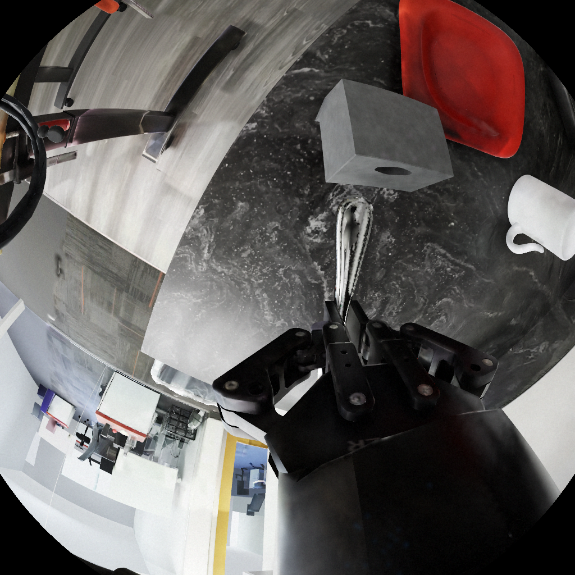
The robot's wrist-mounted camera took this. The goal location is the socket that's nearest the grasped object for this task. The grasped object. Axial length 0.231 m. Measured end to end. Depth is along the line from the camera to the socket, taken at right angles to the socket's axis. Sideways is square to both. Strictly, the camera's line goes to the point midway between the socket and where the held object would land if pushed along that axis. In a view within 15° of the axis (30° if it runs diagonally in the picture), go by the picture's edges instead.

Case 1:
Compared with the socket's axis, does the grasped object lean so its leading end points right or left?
right

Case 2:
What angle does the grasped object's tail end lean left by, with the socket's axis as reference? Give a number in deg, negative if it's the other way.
13

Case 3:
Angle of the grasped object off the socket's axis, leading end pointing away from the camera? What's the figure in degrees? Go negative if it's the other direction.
-30

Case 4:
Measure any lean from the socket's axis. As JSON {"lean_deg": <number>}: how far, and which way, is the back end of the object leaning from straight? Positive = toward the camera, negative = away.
{"lean_deg": -30}
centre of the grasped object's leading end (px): (357, 195)
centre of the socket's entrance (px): (393, 171)
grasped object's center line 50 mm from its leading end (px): (347, 273)
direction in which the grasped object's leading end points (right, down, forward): [-0.03, -0.78, -0.63]
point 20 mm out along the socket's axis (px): (398, 206)

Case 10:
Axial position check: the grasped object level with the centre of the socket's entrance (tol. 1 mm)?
no
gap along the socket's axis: 14.2 mm
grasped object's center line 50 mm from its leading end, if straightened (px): (361, 290)
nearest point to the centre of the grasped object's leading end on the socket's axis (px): (397, 195)
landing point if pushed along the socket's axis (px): (354, 170)
